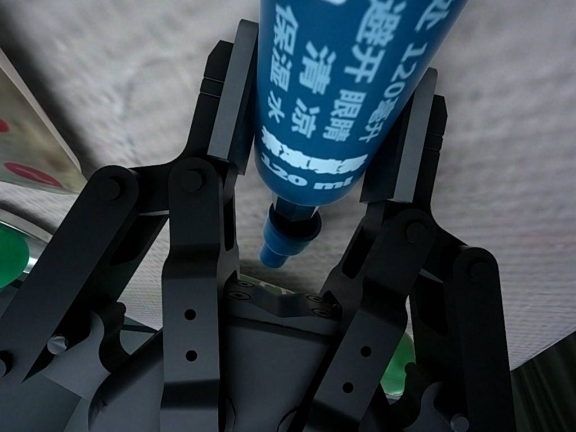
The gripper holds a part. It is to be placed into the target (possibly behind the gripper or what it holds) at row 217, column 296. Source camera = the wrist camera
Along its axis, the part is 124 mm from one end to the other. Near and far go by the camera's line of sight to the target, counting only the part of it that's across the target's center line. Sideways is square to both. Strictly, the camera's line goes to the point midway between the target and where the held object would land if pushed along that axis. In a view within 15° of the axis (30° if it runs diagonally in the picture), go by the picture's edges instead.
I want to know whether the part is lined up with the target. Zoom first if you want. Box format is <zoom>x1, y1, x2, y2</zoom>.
<zoom>170, 0, 490, 320</zoom>
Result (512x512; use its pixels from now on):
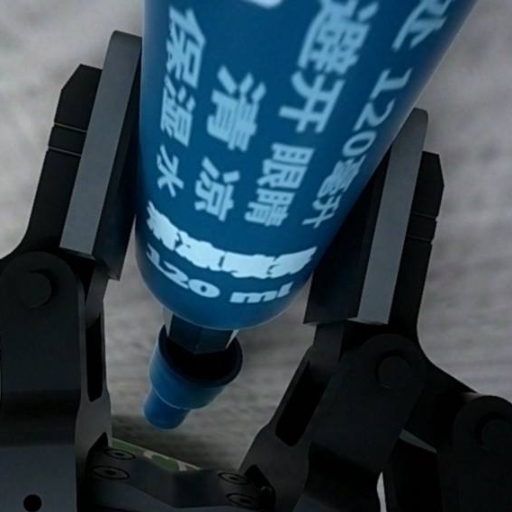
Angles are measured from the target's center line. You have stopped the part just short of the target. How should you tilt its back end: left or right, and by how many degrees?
Right, 7°
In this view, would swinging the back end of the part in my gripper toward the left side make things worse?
Yes
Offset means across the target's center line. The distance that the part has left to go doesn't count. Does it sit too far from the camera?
No.
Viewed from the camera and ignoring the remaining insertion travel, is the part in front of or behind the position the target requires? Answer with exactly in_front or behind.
in_front
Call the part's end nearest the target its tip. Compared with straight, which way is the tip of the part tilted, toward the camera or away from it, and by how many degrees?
Away from the camera, 9°
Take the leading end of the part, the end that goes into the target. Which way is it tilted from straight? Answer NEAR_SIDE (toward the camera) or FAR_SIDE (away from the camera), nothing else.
FAR_SIDE
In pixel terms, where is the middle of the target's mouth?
(202, 347)
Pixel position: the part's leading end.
(200, 321)
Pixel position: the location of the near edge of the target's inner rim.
(187, 374)
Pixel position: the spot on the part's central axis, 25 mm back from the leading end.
(218, 261)
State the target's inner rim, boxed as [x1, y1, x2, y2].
[165, 316, 236, 380]
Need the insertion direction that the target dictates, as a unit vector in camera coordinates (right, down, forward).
[-0.31, 0.55, 0.77]
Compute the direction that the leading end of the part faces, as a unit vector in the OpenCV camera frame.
[-0.14, 0.50, 0.85]
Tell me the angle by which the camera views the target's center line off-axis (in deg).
40
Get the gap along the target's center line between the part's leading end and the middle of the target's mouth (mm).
12.6
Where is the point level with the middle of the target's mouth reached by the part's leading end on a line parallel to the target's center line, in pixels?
(187, 345)
